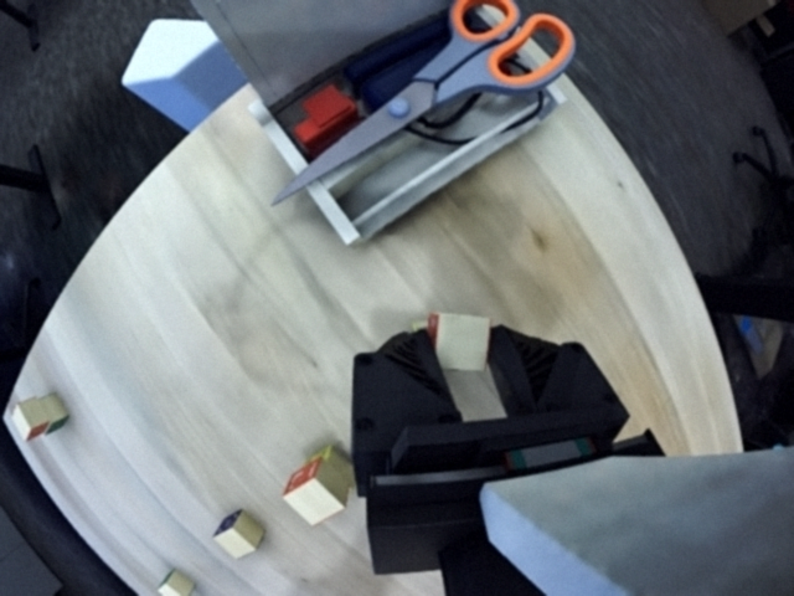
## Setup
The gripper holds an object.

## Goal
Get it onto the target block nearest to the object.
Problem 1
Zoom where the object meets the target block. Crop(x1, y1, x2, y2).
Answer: crop(380, 290, 510, 420)
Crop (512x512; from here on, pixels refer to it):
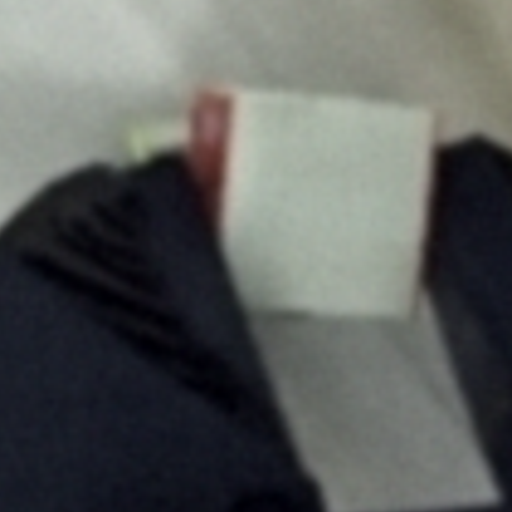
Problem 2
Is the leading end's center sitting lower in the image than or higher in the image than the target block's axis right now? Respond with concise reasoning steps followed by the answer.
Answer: Leading end at (279, 187), target block at (238, 232)
Gap along the axis ≈ 2.6 mm
Pushed straight on, it lands at (276, 184)
Its miss has a component of 47.4 px up in the image
Scale that way ≈ 6.22 px/mm
Offset = 47.4 / 6.22 = 7.6 mm
Final answer: Higher
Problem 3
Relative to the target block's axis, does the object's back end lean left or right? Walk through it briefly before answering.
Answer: Leading end at (279, 187)
20 mm back along its center line: (311, 201)
If it were straight, that would be at (304, 211)
The difference has a component of 6.2 px right
At about 6.82 px/mm, that's 6.2 / 6.82 = 0.9 mm
Its back end leans asin(0.9 / 20) = 3° that way, so its leading end points left
Final answer: Right
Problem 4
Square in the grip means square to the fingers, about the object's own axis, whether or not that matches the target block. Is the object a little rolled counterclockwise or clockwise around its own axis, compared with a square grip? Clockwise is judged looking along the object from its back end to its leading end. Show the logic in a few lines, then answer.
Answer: Across its leading end, its midline runs from (270, 278) to (288, 94)
Square in the fingers, that would run from (280, 278) to (278, 94)
So it's rolled about 6° clockwise
Final answer: Clockwise
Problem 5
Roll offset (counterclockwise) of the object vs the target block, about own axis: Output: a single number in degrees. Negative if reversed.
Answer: -6
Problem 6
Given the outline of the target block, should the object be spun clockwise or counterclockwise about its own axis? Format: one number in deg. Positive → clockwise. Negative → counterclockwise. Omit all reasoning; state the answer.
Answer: -6
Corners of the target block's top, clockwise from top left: (143, 143), (333, 138), (329, 317), (144, 324)
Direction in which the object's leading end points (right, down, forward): [-0.08, 0.01, 1.00]
